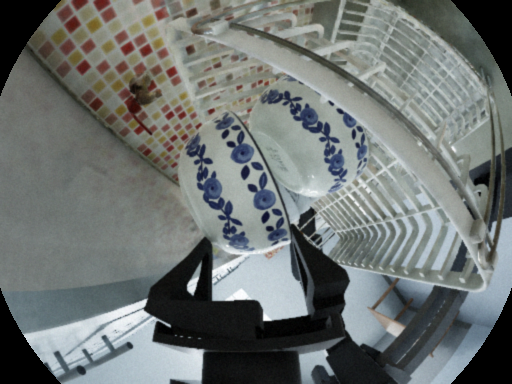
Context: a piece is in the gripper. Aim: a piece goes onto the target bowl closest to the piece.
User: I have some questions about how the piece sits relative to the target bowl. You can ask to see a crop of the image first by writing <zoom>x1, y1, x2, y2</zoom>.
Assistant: <zoom>190, 90, 390, 290</zoom>
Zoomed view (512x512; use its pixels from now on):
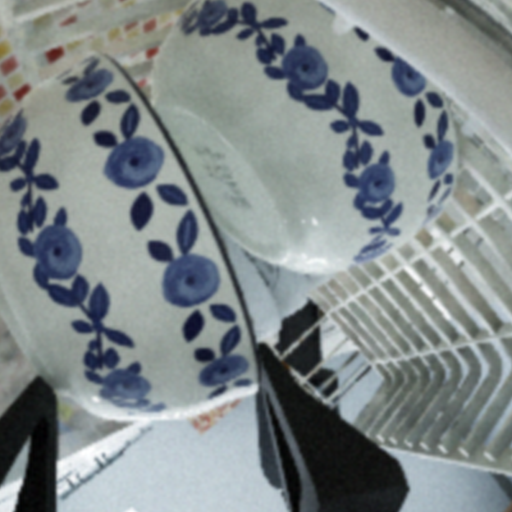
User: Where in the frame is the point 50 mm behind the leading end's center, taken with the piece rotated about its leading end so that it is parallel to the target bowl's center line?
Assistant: (74, 301)
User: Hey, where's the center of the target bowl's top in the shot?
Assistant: (217, 185)
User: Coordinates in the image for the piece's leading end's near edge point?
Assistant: (203, 195)
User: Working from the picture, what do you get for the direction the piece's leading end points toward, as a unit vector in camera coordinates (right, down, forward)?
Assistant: [0.90, -0.43, 0.12]
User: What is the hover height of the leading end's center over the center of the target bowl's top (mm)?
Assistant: 28.1 mm
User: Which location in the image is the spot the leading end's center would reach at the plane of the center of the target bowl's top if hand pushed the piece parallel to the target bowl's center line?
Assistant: (218, 185)
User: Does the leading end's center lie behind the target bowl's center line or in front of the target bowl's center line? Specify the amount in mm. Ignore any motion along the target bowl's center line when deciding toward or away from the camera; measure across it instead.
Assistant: Unclear from this view: probably between 12.0 mm in front and 3.0 mm behind. I'd look again from closer, or from another side.
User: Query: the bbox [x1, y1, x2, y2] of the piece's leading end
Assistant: [93, 50, 263, 391]
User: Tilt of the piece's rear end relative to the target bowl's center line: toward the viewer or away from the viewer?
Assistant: away
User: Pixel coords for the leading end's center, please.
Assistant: (168, 225)
